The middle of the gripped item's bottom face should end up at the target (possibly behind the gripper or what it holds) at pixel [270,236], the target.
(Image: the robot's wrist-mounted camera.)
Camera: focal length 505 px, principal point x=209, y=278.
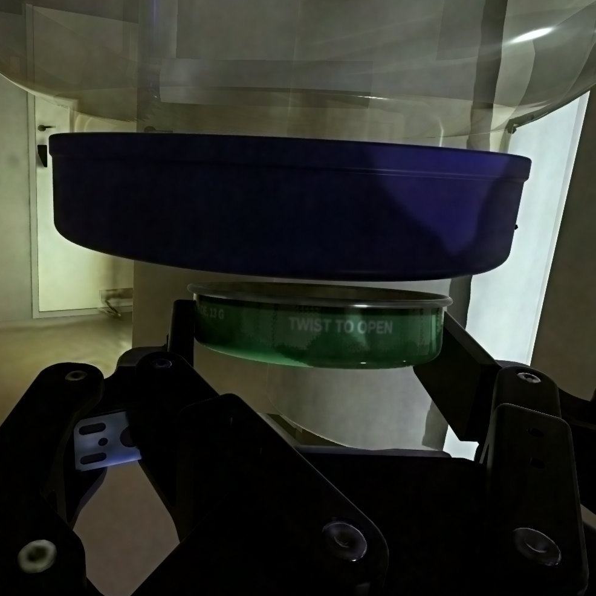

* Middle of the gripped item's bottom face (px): x=313, y=288
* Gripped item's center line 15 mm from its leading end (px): x=310, y=339
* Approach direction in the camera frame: [0.05, -0.97, -0.22]
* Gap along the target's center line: 15.6 mm
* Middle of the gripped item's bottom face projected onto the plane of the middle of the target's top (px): x=318, y=236

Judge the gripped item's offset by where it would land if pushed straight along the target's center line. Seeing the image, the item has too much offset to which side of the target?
The right

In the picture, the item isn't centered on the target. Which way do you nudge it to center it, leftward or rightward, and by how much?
Leftward, 13.4 mm

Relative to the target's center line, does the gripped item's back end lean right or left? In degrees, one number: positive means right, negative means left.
2

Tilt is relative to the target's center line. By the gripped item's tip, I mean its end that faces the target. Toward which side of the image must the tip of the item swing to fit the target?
Right

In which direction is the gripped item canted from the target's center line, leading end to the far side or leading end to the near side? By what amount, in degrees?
Far side, 10°

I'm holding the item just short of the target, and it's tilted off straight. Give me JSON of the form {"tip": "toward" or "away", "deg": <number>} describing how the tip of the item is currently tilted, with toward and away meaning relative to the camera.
{"tip": "away", "deg": 10}

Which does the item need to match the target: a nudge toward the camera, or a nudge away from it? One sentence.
It needs a nudge toward the camera.

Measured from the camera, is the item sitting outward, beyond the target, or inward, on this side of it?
Outward
